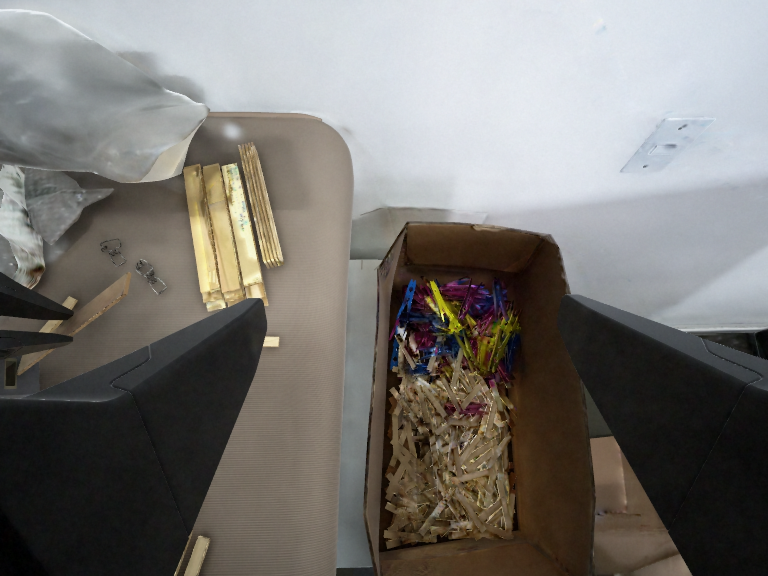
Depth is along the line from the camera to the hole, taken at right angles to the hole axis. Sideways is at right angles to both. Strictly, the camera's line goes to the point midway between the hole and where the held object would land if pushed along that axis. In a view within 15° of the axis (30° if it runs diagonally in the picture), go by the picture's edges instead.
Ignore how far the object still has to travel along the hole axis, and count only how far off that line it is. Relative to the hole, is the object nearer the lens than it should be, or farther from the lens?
Farther

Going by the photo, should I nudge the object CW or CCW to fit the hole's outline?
Nudge it 12° CCW.

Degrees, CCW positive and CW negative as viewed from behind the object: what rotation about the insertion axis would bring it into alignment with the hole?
12°

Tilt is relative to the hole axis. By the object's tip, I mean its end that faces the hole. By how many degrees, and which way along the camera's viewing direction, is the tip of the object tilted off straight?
7° away from the camera

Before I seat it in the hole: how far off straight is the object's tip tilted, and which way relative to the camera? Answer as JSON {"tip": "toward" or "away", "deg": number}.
{"tip": "away", "deg": 7}

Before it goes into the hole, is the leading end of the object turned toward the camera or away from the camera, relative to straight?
away

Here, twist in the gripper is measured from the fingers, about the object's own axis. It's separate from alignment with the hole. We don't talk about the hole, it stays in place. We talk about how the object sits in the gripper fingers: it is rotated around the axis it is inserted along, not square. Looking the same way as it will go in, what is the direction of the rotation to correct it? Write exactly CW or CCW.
CCW
